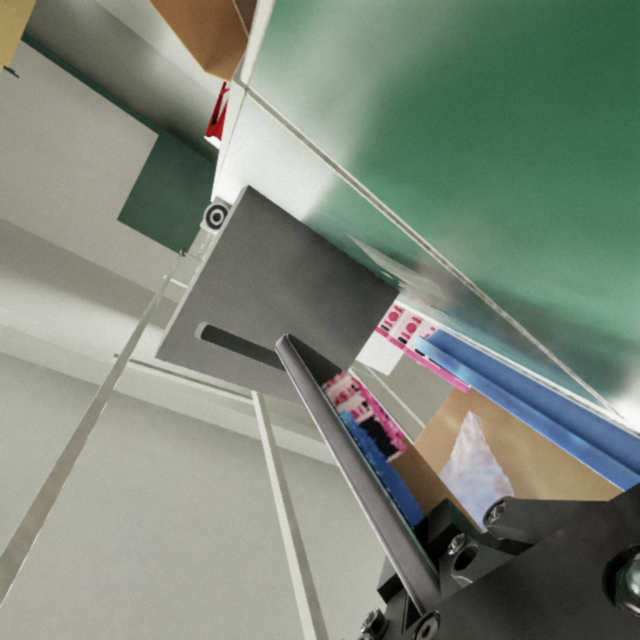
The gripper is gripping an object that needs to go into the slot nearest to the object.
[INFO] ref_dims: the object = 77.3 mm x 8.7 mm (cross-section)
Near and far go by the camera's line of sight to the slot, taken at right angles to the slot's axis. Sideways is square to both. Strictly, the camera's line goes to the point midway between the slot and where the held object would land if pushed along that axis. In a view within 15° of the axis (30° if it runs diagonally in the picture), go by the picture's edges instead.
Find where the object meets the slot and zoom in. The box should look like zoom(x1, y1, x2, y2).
zoom(170, 290, 500, 620)
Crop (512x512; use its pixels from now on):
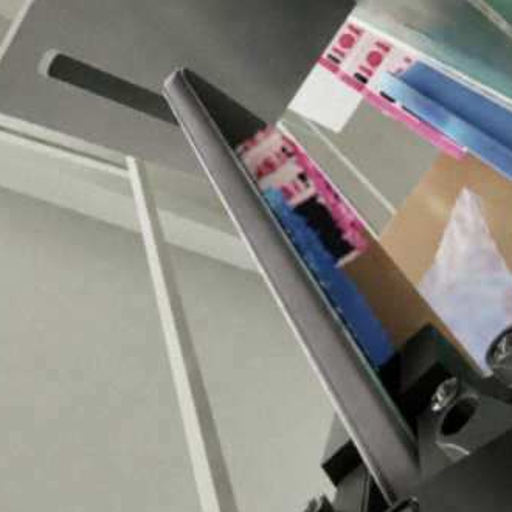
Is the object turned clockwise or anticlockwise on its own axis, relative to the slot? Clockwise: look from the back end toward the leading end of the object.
Clockwise
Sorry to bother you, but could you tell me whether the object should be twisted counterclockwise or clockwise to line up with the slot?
Counterclockwise
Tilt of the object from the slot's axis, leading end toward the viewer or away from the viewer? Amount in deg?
12° toward
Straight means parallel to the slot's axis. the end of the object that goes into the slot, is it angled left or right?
left
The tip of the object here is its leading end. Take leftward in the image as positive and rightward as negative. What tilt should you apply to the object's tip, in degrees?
-2°
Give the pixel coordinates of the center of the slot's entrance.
[146, 101]
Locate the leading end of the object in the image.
[237, 115]
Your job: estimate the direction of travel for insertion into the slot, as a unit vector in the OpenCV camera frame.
[-0.34, -0.36, 0.87]
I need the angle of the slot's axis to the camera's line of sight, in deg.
30
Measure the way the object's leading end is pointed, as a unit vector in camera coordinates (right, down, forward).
[-0.43, -0.50, 0.75]
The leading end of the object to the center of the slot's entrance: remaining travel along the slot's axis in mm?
31 mm
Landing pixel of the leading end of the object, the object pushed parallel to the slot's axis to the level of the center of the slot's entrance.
[211, 78]
